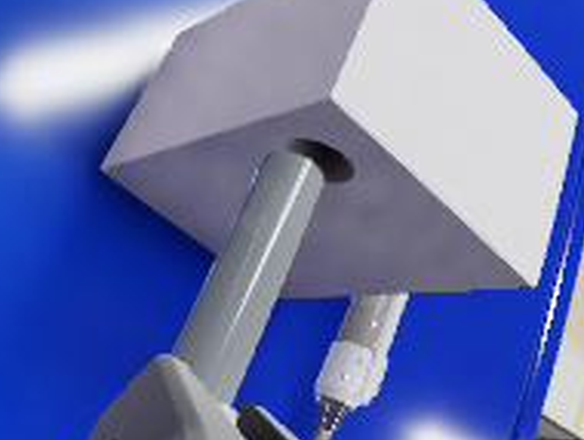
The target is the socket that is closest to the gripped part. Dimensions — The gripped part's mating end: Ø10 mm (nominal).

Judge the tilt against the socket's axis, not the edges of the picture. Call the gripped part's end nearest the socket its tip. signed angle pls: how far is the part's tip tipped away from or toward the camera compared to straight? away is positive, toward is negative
+3°
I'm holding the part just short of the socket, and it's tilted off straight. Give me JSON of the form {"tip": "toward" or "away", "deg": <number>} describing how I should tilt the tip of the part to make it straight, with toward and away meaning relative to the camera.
{"tip": "toward", "deg": 3}
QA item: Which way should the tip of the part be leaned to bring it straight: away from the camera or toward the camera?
The tip should be leaned 3° toward the camera.
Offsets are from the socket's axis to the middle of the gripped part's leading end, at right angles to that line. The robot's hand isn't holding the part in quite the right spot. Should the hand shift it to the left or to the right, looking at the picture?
It should shift it to the right.
